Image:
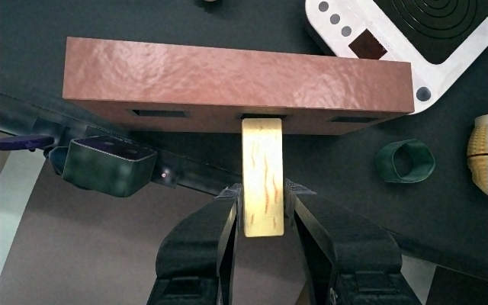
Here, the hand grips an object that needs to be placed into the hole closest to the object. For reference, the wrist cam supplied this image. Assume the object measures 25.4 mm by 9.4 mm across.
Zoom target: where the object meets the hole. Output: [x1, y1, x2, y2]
[170, 80, 370, 280]
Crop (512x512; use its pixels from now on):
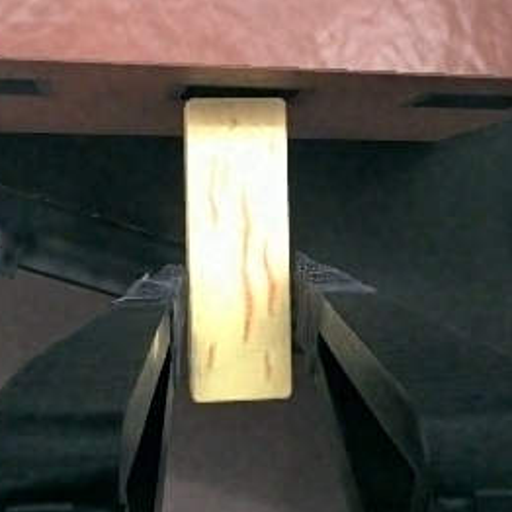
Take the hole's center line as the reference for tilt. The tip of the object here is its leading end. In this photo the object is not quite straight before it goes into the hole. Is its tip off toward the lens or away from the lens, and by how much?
Toward the lens, 5.3°
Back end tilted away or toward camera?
away
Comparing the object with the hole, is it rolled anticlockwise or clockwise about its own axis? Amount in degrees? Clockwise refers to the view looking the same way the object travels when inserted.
Anticlockwise, 3.9°
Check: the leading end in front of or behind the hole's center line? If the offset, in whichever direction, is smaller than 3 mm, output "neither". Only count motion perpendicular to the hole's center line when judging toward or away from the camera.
neither
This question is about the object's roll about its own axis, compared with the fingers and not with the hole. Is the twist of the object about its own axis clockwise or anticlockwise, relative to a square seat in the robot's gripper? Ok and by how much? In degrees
Clockwise, 6.1°
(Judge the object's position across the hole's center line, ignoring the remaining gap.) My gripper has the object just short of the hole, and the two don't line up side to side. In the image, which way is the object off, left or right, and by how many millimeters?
Left, 1.5 mm
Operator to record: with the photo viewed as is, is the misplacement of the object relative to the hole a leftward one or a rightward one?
Leftward
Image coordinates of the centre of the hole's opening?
(239, 94)
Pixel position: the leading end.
(233, 100)
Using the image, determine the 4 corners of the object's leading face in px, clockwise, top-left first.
(185, 97), (286, 96), (277, 102), (183, 103)
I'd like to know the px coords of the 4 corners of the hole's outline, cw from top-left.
(186, 85), (302, 89), (286, 102), (179, 99)
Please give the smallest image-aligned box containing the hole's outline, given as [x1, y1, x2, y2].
[179, 85, 302, 102]
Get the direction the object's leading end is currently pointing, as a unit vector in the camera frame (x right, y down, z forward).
[-0.02, -1.00, 0.01]
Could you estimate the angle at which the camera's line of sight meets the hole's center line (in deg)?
75.4°
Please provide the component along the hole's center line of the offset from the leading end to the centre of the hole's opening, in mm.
1.3 mm
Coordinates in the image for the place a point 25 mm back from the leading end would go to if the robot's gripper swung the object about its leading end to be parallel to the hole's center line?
(234, 197)
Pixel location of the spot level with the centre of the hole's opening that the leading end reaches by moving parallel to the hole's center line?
(233, 95)
